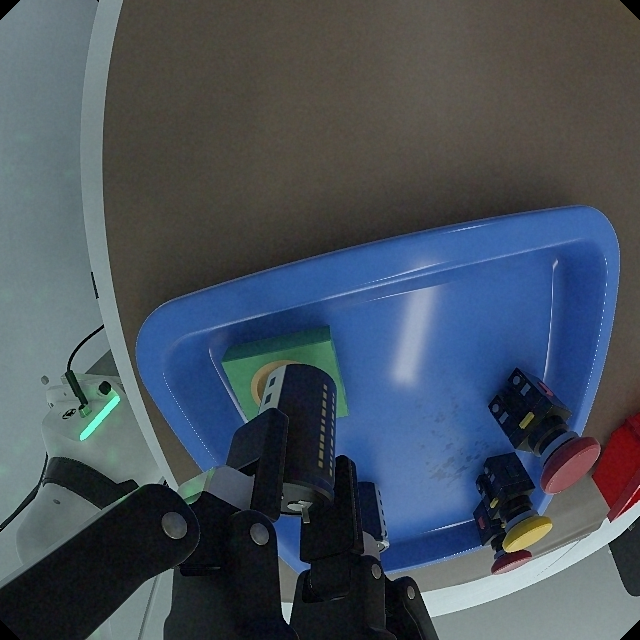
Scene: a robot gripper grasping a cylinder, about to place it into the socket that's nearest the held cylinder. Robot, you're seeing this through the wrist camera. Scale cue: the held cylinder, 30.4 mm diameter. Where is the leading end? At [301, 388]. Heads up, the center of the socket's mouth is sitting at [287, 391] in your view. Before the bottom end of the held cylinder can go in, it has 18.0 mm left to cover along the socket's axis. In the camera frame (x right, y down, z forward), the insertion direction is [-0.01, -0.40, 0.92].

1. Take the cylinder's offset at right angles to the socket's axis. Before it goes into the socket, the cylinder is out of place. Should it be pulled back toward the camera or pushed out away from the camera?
Pushed out

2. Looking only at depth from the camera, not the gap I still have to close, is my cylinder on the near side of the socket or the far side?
It's on the near side.

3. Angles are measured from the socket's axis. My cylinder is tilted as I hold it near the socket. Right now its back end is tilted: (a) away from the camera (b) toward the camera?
a

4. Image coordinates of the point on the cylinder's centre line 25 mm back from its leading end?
[294, 436]

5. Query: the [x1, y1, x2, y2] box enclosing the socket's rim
[257, 365, 318, 415]

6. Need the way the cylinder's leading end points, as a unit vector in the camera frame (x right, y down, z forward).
[0.06, -0.53, 0.85]

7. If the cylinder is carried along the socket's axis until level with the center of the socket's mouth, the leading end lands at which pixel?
[302, 366]
